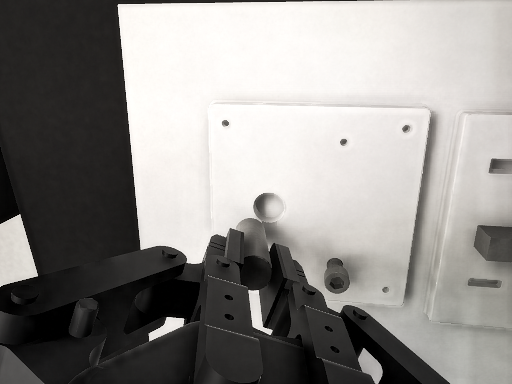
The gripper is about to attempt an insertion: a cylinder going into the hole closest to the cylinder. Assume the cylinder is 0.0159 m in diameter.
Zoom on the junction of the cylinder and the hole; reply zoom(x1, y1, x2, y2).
zoom(180, 130, 340, 290)
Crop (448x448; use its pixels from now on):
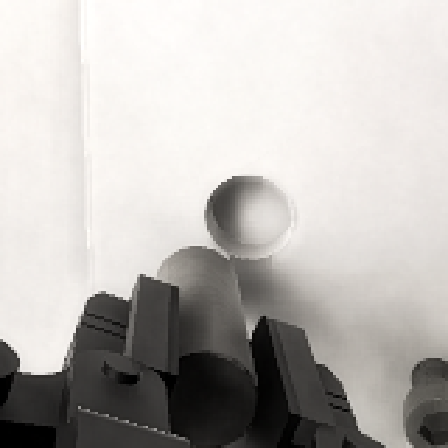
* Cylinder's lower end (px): [196, 285]
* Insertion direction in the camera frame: [0.14, -0.31, 0.94]
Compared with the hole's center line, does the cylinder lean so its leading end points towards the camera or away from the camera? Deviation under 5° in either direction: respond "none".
Away
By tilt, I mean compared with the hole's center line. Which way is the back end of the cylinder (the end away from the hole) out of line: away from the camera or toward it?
Toward it
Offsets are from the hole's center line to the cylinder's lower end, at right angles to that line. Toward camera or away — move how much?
13 mm toward the camera.
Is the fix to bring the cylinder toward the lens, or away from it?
Toward the lens, 13 mm.
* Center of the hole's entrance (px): [249, 217]
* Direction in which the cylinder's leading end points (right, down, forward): [-0.04, -0.25, 0.97]
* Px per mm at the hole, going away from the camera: 4.8
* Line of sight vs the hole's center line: 21.2°
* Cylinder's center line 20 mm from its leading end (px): [199, 325]
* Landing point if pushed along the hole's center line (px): [203, 265]
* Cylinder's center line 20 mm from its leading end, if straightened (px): [178, 331]
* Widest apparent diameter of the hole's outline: 88 px
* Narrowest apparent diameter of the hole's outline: 82 px
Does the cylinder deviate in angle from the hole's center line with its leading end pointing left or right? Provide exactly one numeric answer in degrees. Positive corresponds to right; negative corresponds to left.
-9.0
